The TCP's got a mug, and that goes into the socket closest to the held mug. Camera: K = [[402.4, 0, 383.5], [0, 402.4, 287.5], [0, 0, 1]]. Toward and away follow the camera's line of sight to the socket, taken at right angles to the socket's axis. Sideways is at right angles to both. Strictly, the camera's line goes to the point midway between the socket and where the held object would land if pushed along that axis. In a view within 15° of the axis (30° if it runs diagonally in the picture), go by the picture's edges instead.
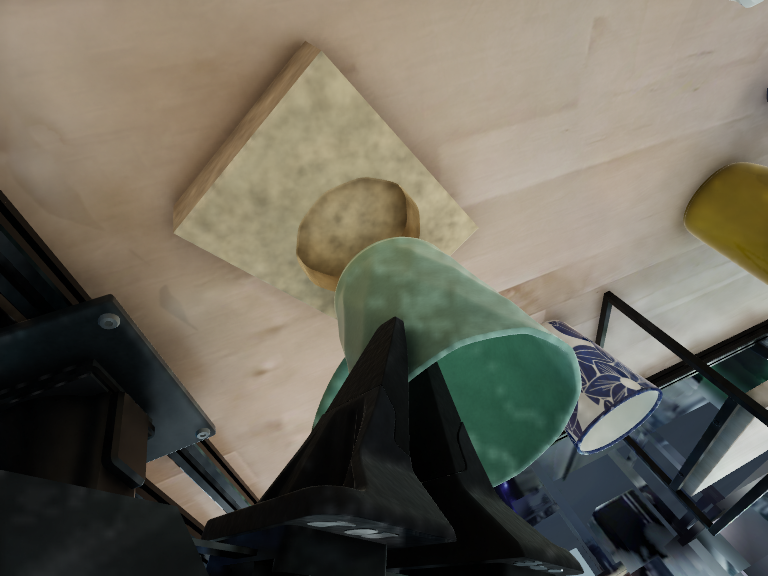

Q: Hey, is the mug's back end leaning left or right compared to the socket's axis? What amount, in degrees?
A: 0°

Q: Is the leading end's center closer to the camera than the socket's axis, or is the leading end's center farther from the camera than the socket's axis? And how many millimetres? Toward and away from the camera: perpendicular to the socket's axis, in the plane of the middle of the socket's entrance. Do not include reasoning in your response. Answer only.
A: farther, 28 mm

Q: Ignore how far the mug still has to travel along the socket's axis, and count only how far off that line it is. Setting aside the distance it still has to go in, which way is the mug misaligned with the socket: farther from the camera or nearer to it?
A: Farther

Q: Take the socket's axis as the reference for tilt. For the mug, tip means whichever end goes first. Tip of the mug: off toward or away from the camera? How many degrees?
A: Away, 10°

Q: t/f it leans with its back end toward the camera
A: true
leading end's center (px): (394, 292)
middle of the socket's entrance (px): (361, 240)
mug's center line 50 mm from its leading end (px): (427, 344)
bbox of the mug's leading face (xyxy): [335, 236, 449, 341]
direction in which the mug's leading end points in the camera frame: [-0.29, -0.48, 0.83]
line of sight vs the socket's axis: 36°
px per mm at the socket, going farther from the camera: 1.5
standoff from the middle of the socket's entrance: 20 mm
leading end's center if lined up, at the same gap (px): (374, 259)
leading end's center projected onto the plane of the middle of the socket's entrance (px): (381, 273)
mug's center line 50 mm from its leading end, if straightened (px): (434, 354)
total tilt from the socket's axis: 10°
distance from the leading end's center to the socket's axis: 28 mm
